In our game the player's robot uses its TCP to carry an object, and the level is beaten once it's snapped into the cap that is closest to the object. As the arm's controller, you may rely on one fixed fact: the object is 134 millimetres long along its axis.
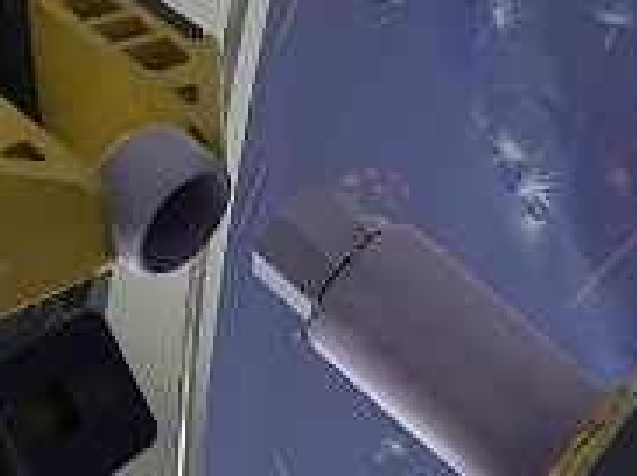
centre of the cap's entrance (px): (186, 223)
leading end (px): (291, 225)
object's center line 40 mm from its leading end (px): (506, 411)
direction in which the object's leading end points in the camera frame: [-0.77, -0.64, 0.06]
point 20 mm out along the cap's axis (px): (278, 298)
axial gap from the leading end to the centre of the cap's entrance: 15.9 mm
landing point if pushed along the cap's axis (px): (216, 168)
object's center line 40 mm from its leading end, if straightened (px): (518, 394)
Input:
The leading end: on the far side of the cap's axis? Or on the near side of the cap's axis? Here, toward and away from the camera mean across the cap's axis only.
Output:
near side
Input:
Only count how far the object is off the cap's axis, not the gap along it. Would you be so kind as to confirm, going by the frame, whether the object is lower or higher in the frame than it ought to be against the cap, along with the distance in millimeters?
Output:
Higher, 9.3 mm
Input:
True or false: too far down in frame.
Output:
False
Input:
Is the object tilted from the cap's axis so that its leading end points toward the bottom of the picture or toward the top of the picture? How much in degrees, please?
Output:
up, 4 degrees
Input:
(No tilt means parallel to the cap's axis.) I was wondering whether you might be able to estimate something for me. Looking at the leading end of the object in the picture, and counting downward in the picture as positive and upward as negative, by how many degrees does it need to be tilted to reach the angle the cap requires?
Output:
+4°
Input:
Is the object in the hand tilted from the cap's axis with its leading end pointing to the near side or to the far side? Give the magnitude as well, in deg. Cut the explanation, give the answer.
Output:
near side, 5 degrees
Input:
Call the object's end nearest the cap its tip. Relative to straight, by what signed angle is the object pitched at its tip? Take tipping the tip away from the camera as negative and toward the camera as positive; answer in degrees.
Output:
+5°
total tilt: 6 degrees
